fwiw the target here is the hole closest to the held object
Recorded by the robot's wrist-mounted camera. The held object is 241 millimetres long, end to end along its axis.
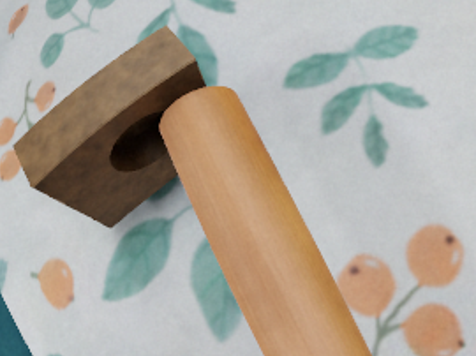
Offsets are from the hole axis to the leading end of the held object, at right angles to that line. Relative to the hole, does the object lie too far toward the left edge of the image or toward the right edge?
It lies too far toward the right edge.

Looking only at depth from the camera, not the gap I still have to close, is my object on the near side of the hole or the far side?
It's on the near side.

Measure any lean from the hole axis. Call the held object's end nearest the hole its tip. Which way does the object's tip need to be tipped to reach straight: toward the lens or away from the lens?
Away from the lens, by 2°.

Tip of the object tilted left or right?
Right

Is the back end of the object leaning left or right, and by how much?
Left, 10°
